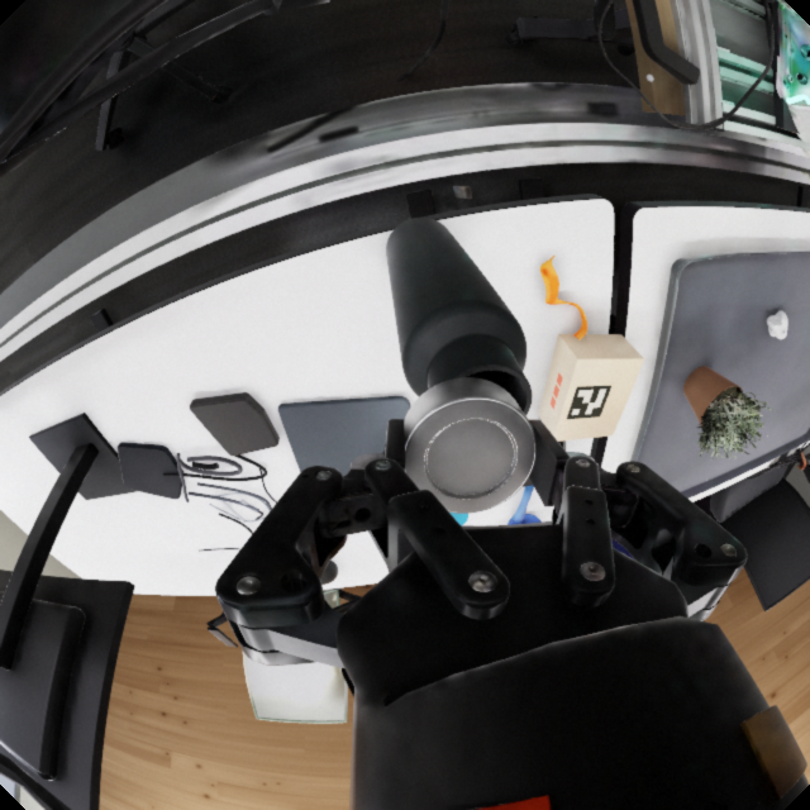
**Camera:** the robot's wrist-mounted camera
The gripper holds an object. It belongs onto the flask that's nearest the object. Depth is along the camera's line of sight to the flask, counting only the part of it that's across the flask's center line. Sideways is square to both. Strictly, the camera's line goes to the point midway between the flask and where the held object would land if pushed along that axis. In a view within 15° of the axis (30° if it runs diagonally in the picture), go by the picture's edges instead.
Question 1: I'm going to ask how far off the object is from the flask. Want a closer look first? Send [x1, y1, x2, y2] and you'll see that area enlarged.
[300, 280, 580, 560]
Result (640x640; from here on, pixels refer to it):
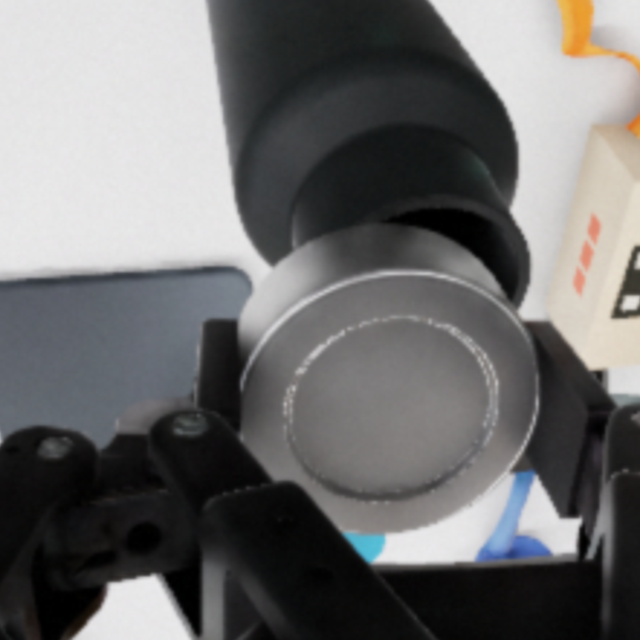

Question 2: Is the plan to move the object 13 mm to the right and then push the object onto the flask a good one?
Not yet. Swing the object's tail end 16° away from the viewer, pivoting on its leading end. Then make that move, and guide it straight on.

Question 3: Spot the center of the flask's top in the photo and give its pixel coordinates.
(422,293)

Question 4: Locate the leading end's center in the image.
(374,357)

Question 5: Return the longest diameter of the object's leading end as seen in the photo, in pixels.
282

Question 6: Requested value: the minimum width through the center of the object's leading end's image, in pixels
246

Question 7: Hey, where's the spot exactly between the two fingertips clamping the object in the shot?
(374,353)

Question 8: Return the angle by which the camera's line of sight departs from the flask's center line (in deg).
43

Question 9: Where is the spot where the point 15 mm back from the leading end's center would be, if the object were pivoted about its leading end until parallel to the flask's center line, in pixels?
(390,413)

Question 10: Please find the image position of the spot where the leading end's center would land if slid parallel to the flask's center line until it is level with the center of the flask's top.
(362,312)
